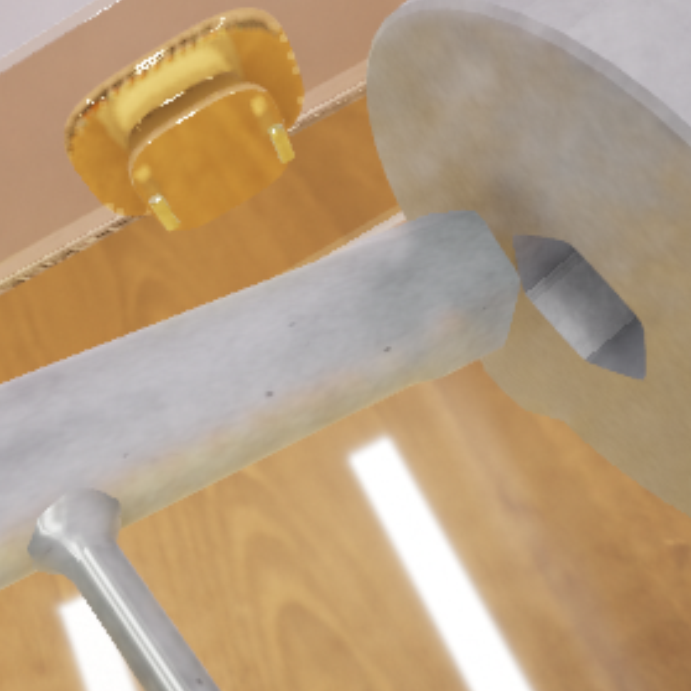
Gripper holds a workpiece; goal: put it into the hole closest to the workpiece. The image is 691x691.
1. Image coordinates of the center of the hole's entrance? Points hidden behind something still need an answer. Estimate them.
(577, 306)

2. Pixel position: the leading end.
(463, 280)

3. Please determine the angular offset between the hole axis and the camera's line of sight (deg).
69°

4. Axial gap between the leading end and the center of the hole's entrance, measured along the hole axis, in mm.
8 mm

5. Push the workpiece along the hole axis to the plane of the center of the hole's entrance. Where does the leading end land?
(516, 235)

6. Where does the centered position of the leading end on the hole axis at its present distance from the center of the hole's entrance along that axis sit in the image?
(524, 352)

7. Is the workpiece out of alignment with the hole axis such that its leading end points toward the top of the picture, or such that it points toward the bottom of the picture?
down

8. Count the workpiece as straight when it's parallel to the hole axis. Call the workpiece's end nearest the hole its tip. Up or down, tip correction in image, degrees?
Up 11°

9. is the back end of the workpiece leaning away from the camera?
no

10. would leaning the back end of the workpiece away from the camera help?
yes

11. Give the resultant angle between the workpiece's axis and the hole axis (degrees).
28°
